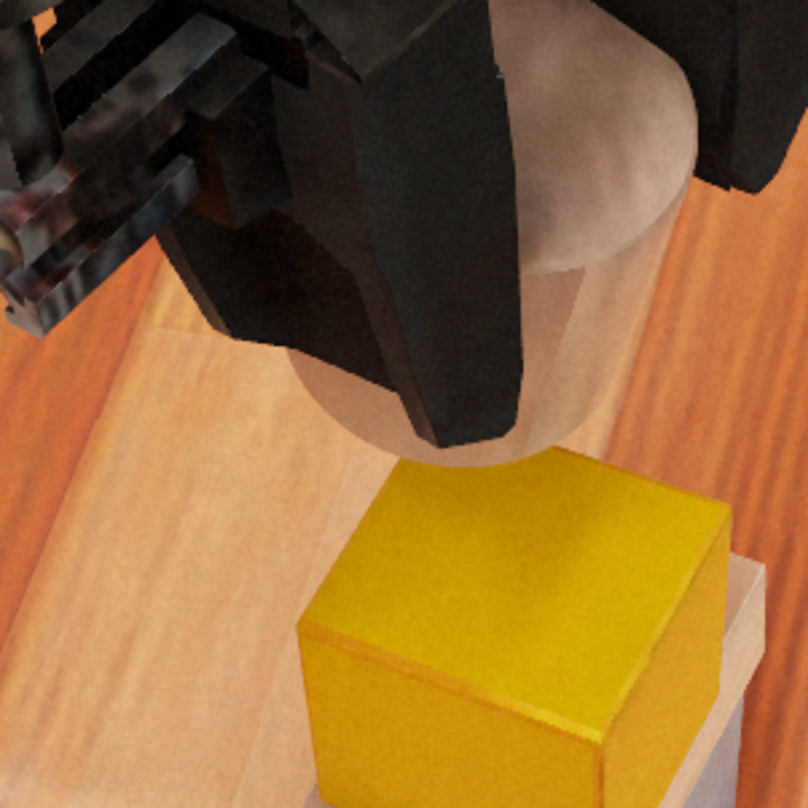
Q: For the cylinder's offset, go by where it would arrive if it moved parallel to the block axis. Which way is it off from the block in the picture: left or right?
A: Left

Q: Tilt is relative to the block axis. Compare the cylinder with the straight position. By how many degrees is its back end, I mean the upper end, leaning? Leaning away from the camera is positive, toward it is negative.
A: -9°

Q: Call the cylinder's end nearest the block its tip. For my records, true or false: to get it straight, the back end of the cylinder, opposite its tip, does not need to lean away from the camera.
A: False

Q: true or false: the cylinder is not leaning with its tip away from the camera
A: false

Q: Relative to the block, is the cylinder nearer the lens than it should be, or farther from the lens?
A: Farther

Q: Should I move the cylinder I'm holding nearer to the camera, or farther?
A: I should move it nearer.

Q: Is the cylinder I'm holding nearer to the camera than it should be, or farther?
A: It's farther than it should be.

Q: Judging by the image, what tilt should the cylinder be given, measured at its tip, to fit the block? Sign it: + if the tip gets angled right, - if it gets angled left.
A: 10°

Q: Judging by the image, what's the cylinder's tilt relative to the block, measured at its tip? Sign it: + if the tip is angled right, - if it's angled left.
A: -10°
